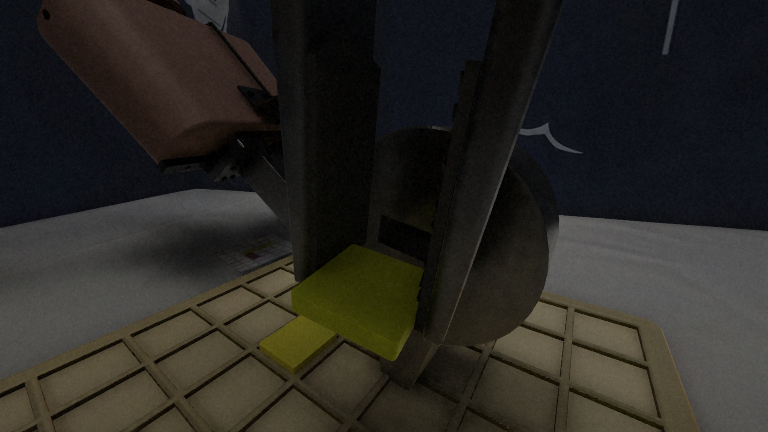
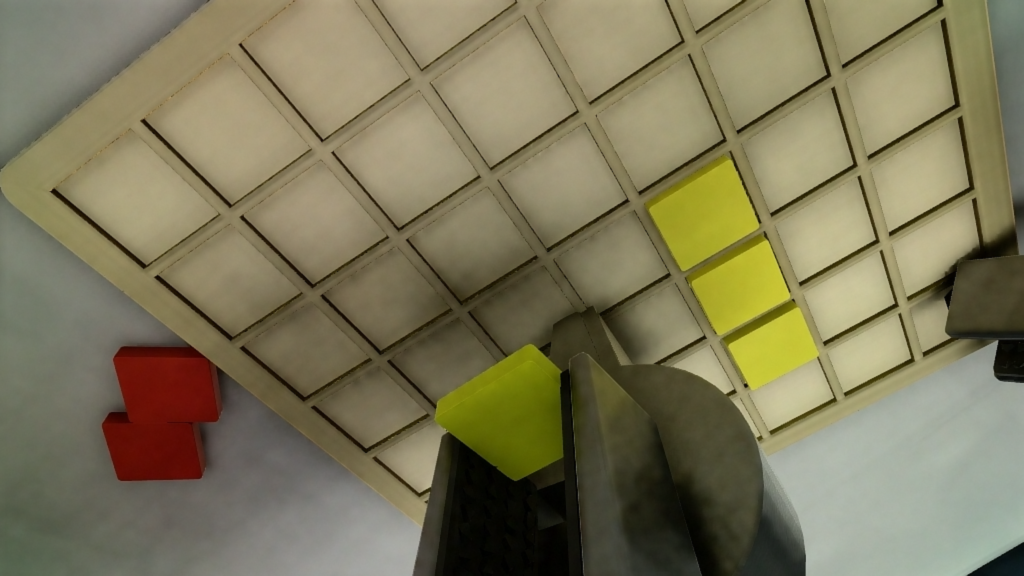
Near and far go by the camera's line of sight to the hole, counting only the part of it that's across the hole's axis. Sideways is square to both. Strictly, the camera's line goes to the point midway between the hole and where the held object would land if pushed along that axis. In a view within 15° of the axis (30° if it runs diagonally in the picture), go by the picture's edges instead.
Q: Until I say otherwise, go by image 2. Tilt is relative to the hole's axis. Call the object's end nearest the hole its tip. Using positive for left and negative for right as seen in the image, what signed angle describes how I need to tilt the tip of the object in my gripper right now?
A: 7°
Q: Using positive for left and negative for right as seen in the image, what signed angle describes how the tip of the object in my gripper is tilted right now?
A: -7°
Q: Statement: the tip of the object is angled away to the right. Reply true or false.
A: true
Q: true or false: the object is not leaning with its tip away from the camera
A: true
